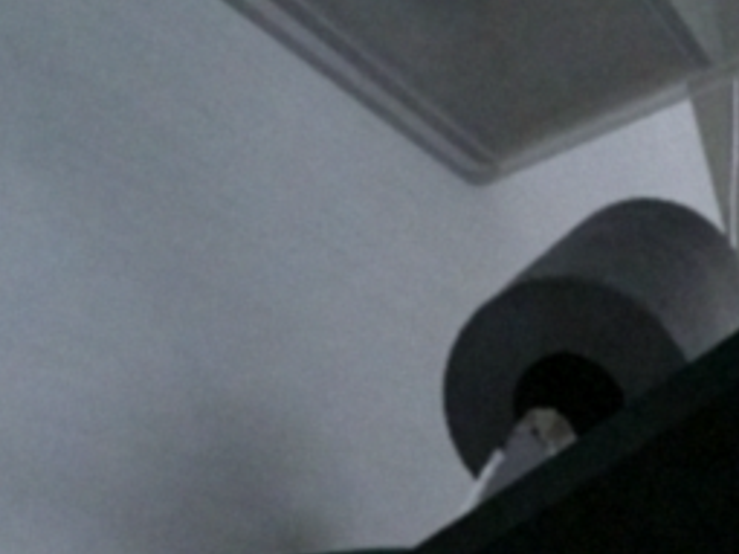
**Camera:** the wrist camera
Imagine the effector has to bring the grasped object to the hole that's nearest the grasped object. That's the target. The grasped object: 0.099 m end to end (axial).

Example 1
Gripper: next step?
Tilt the grasped object's back end 9.0° toward the top of the picture, pivoting on its leading end. Then slide it straight in.
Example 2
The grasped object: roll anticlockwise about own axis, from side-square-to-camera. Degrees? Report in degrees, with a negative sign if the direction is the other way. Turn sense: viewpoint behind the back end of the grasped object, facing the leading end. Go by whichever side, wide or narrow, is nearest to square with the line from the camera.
-4.3
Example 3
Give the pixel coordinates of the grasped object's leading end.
(553,420)
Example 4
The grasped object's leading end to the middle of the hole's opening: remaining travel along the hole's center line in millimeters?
4.3 mm
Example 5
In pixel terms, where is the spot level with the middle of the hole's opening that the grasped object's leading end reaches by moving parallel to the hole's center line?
(564,405)
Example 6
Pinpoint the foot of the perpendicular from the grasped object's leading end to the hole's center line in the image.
(556,424)
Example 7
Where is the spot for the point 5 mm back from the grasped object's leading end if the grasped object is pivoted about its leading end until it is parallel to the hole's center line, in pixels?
(539,438)
